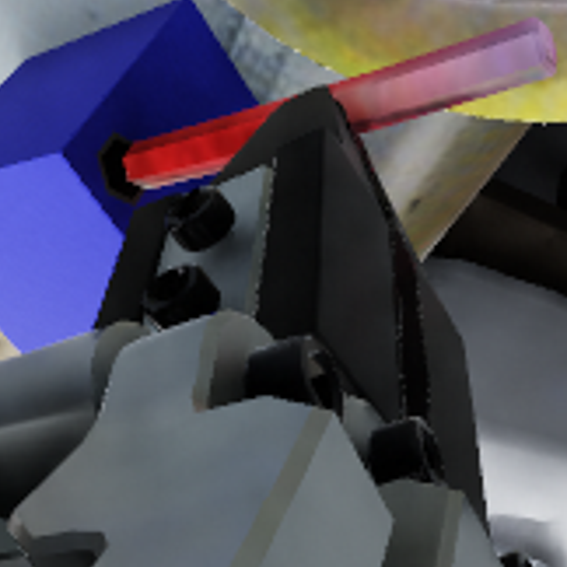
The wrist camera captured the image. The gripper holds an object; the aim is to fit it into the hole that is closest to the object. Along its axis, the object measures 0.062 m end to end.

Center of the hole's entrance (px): (124,168)
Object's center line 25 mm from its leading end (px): (276,128)
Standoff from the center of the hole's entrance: 0.3 mm
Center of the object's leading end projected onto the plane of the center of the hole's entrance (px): (135,167)
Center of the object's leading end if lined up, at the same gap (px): (125,168)
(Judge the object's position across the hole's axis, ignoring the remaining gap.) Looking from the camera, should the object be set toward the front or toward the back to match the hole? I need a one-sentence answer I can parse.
It should be set toward the front.
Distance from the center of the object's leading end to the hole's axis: 2.4 mm
